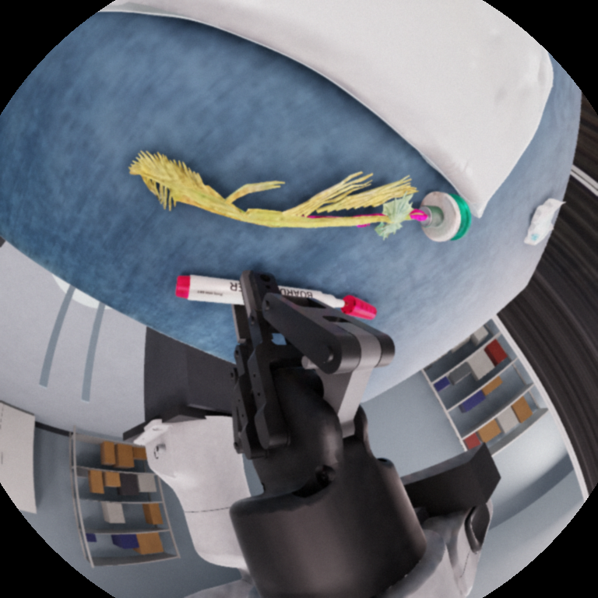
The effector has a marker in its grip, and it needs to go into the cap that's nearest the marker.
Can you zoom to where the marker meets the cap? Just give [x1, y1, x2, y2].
[280, 250, 380, 350]
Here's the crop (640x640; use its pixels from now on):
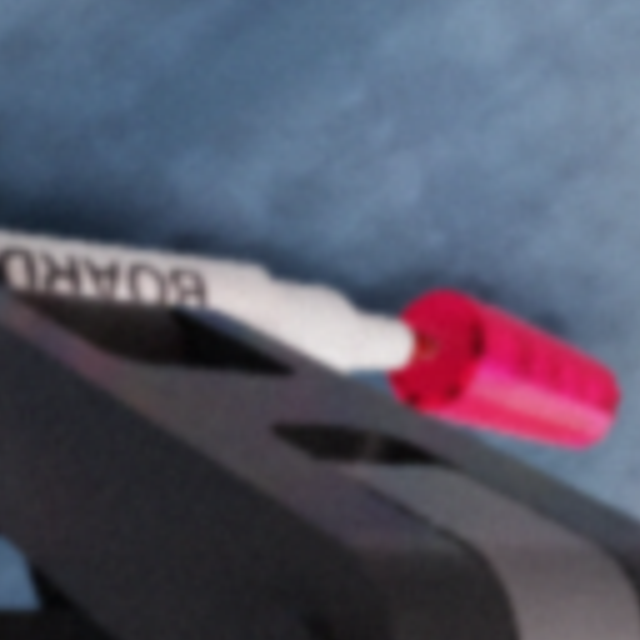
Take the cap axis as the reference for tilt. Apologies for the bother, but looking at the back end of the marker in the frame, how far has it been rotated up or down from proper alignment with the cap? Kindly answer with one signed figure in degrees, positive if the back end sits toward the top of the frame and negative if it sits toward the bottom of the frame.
-10°
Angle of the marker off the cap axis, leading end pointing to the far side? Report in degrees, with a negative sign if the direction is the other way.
-7
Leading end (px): [436, 348]
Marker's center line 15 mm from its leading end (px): [351, 339]
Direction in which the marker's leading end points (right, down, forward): [0.85, 0.09, 0.51]
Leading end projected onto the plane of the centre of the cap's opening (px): [437, 349]
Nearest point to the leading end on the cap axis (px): [432, 349]
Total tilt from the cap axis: 13°
